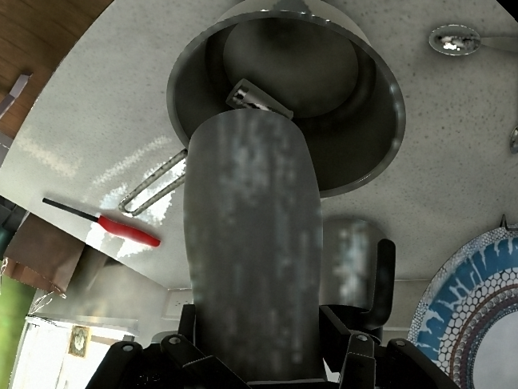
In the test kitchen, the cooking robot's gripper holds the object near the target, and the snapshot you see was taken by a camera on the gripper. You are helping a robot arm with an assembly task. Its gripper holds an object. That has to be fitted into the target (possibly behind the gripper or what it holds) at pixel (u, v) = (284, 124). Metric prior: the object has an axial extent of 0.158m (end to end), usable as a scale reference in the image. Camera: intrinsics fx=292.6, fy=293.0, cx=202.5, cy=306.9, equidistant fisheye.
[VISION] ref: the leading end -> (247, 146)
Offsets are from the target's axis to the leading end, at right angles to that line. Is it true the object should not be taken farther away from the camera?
Yes
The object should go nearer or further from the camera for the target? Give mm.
Nearer, 11 mm.
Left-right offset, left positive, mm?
22 mm
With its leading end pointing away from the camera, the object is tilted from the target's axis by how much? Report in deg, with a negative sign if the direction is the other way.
-8
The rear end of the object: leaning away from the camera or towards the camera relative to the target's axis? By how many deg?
8° away
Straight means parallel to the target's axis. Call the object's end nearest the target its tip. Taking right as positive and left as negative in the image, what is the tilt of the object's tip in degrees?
-13°
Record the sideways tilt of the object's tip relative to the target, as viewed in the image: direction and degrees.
Left, 13°
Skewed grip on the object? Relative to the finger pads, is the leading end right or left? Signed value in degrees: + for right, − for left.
0
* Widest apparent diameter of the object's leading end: 112 px
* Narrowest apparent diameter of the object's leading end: 70 px
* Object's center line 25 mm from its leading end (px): (249, 175)
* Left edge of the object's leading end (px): (190, 147)
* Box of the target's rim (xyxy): [172, 17, 399, 196]
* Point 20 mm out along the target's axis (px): (281, 141)
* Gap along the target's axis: 20 mm
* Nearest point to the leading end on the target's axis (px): (281, 141)
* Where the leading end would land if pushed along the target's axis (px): (251, 129)
